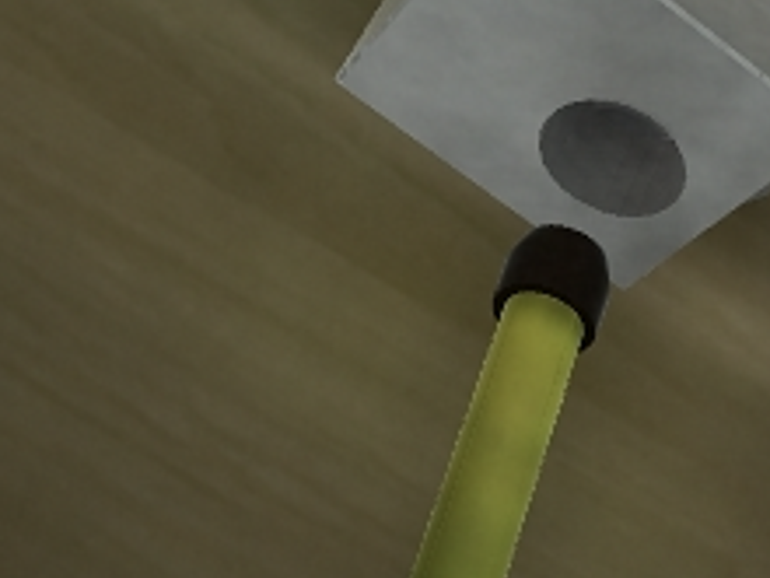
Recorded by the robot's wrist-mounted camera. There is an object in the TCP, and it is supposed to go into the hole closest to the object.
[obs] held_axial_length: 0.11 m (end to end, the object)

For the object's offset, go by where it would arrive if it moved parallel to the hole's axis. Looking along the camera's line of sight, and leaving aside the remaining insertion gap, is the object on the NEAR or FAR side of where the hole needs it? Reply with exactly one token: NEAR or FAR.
NEAR

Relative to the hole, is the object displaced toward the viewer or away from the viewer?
Toward the viewer

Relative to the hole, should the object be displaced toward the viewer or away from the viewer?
Away from the viewer

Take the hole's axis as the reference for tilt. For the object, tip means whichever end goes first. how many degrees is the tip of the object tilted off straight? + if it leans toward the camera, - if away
+3°

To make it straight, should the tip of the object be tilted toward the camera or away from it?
The tip should be tilted 3° away from the camera.

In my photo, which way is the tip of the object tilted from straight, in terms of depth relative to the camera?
Toward the camera
